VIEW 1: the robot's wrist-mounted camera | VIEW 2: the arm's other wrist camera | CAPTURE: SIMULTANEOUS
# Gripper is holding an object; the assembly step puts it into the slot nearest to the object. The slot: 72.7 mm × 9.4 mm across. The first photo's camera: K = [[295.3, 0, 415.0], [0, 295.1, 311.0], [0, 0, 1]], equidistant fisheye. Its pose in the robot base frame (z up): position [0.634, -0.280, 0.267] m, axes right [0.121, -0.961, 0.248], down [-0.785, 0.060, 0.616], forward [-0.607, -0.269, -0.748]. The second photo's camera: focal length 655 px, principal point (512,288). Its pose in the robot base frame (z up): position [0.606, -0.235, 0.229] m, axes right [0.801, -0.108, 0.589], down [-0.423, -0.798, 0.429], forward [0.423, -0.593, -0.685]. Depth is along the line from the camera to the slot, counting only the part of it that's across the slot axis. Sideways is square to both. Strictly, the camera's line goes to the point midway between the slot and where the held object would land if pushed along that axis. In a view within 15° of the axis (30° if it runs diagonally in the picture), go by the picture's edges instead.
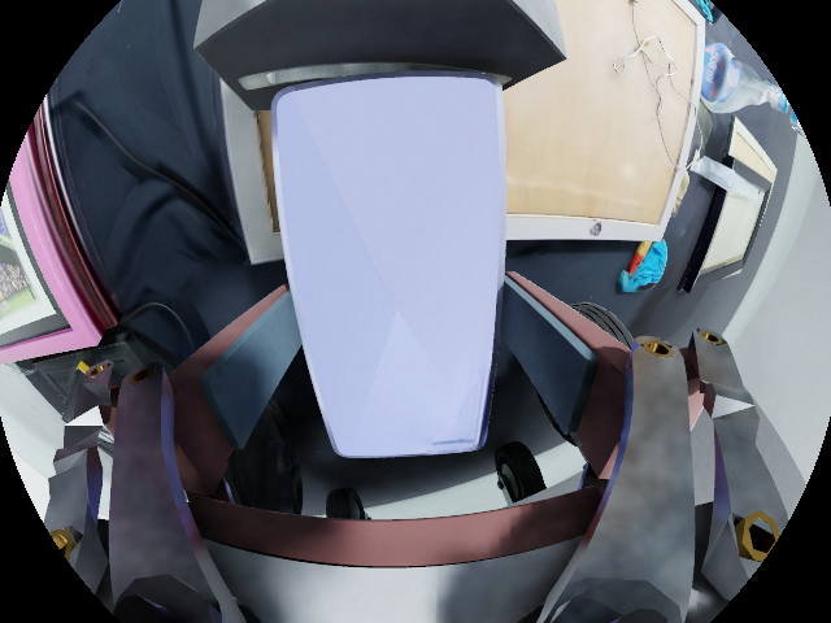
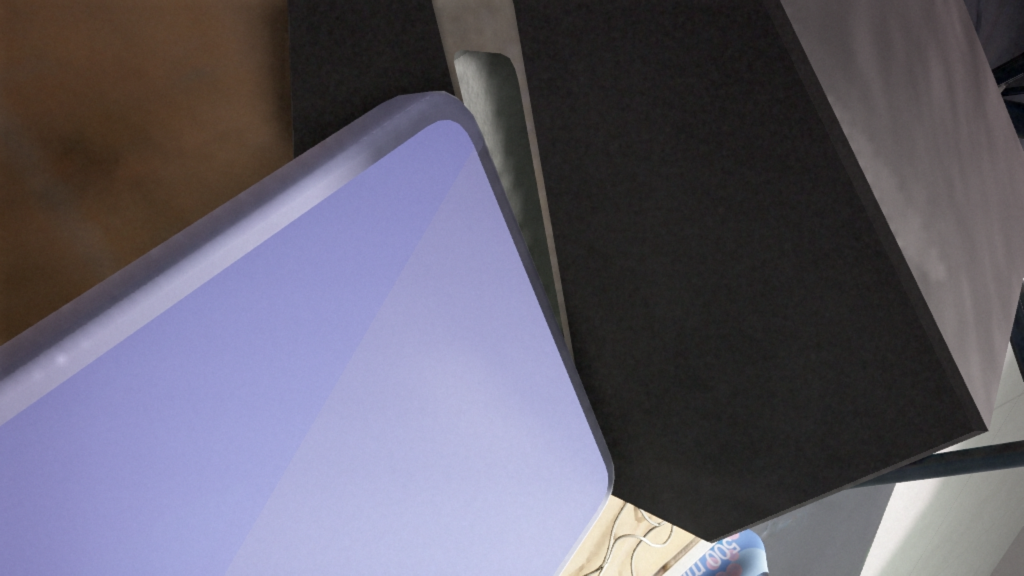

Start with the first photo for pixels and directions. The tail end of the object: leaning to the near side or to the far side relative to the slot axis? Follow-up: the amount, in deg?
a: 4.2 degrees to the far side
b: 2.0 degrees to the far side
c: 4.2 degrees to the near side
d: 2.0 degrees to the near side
b

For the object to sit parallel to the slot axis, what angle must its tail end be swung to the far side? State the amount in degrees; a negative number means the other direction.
-2.0
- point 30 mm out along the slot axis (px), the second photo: (398,432)

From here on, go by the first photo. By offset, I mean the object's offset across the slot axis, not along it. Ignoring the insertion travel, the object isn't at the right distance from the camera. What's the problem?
It's too close to the camera.
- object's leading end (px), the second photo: (538,313)

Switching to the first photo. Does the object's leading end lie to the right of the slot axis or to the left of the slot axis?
right
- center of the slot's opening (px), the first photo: (381,69)

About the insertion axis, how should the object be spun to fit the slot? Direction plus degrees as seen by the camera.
CW 12.1°

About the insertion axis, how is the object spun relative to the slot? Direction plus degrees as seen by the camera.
CCW 12.1°
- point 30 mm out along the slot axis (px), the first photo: (385,152)
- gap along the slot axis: 4.2 mm
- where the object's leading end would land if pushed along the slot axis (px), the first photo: (384,64)
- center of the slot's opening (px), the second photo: (531,288)
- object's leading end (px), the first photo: (384,75)
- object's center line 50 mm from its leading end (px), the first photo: (392,227)
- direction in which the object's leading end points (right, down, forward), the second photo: [0.60, -0.60, 0.53]
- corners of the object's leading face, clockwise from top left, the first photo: (274,88), (496,72), (489,81), (284,95)
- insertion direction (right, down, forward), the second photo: [0.57, -0.60, 0.56]
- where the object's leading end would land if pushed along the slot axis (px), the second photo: (553,296)
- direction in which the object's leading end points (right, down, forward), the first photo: [-0.04, -0.91, -0.40]

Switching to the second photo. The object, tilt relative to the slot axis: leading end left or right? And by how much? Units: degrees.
right, 1.3 degrees

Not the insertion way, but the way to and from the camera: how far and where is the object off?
2.4 mm too close to the camera
